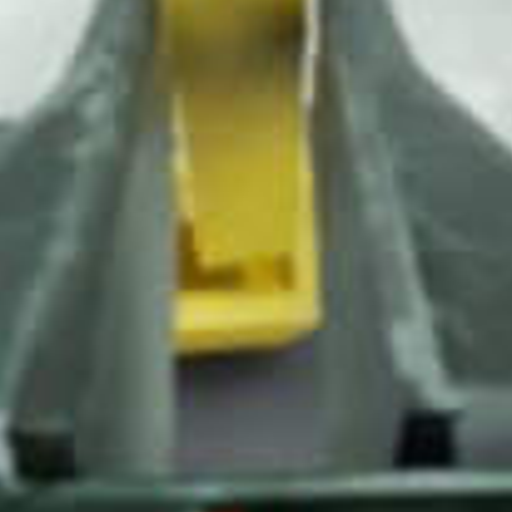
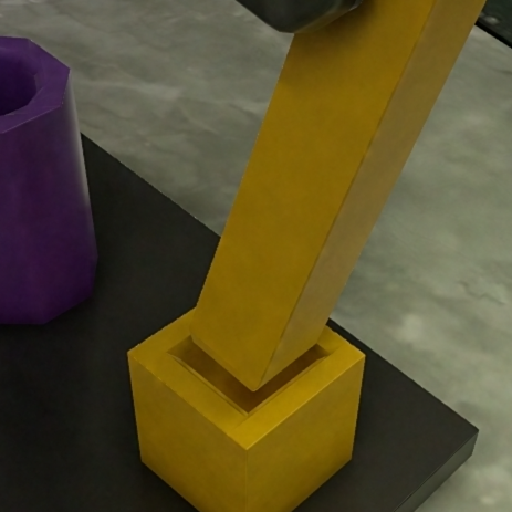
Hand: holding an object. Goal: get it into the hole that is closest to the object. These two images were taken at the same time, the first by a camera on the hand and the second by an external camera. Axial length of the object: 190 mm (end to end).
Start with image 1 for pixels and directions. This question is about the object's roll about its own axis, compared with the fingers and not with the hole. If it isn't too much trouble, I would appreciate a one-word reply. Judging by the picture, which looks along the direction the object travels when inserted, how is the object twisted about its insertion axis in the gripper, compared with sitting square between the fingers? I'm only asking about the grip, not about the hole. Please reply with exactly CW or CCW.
CCW
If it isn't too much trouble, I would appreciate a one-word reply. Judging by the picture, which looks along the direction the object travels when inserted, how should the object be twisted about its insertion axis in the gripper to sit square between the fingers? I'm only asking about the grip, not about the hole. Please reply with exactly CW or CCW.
CW
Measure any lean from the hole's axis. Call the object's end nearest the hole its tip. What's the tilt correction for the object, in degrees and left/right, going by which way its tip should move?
11° left
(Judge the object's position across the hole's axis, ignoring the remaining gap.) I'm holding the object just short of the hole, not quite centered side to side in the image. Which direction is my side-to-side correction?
Leftward.
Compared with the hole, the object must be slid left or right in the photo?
Left
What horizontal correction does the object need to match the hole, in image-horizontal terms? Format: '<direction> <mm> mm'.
left 1.4 mm
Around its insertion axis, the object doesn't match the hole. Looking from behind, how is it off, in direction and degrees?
Counter-clockwise by 5°
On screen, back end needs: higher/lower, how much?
Lower, 9°
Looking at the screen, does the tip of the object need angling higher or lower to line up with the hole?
Higher
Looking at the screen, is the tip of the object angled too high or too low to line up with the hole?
Too low
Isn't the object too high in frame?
Yes
